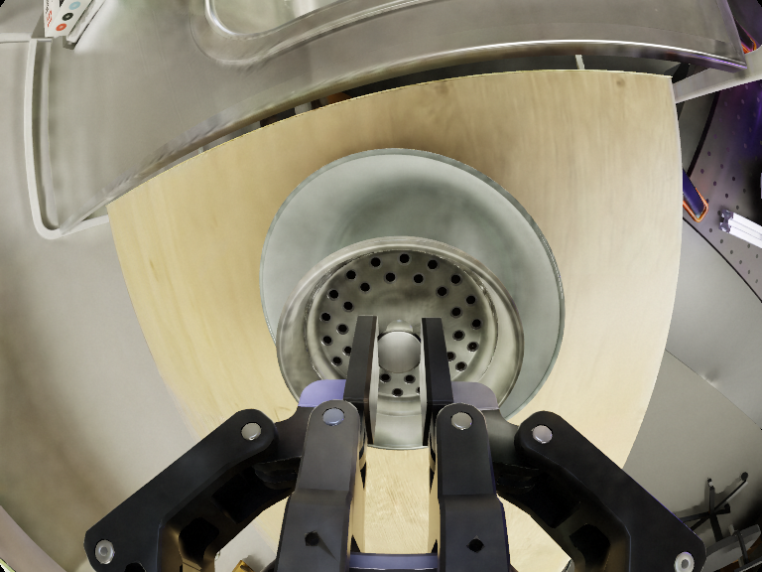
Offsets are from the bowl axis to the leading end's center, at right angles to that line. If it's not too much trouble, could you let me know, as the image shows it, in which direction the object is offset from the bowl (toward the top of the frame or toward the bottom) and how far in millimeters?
Toward the top of the frame, 21 mm

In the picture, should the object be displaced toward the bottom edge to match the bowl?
Yes

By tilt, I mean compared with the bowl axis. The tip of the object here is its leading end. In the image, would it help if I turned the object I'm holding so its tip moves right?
Yes

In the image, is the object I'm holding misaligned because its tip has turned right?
No

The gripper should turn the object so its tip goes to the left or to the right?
So the tip goes to the right.

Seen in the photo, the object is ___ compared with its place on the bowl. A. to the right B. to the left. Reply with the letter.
A

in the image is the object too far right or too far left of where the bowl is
too far right
